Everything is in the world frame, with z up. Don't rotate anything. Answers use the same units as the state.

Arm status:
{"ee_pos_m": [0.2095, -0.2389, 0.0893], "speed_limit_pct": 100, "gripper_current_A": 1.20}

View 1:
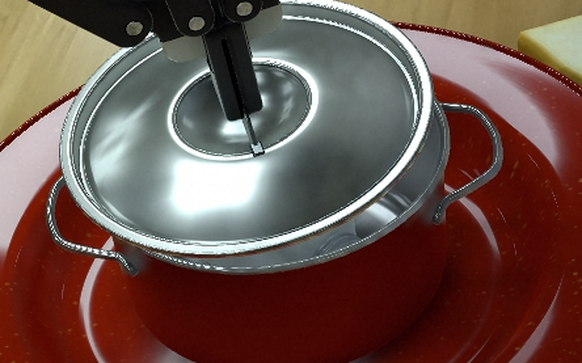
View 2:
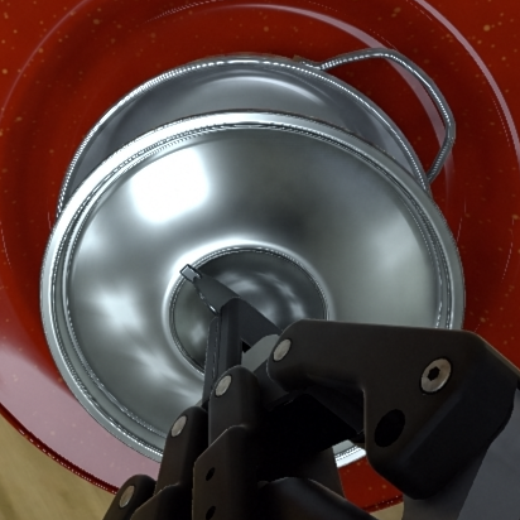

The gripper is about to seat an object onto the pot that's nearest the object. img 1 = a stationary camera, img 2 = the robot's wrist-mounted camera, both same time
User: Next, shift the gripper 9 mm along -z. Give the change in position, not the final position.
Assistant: [0.0000, 0.0000, -0.0090]
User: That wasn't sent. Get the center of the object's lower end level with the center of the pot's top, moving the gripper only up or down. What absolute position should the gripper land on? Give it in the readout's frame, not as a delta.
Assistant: [0.2095, -0.2389, 0.0728]
